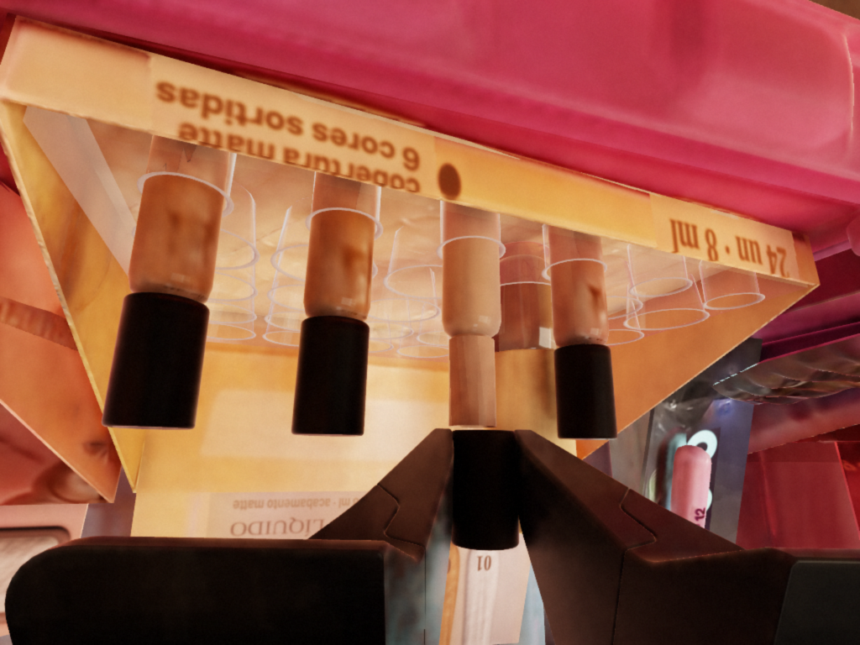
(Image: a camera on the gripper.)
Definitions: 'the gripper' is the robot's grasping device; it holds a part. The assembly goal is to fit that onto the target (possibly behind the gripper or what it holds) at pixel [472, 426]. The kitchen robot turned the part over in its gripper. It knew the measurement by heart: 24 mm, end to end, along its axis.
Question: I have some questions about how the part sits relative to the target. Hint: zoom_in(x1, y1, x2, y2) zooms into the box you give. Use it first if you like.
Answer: zoom_in(410, 390, 600, 580)
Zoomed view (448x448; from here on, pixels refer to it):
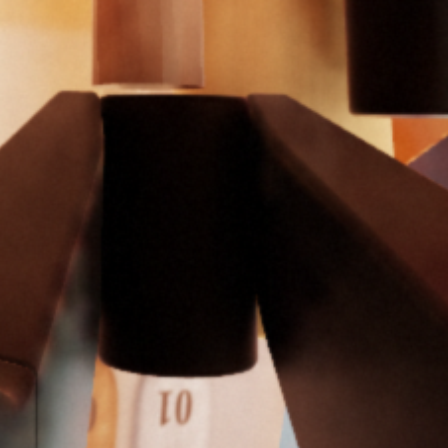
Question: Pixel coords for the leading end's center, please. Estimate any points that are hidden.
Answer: [173, 96]
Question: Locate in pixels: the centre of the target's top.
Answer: [147, 87]
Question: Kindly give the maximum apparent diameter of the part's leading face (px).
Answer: 151 px
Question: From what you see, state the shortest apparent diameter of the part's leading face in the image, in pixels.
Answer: 6 px
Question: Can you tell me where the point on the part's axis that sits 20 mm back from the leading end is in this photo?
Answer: [176, 317]
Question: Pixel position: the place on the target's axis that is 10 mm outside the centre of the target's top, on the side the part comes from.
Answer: [148, 194]
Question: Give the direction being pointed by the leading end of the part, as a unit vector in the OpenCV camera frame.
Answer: [0.01, -0.96, 0.27]
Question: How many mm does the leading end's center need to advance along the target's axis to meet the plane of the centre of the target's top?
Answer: 1 mm
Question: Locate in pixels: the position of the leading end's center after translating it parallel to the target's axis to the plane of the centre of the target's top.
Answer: [172, 87]
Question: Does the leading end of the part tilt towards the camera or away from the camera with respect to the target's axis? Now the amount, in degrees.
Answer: towards, 1°
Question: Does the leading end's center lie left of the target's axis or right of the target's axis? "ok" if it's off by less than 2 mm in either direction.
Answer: right
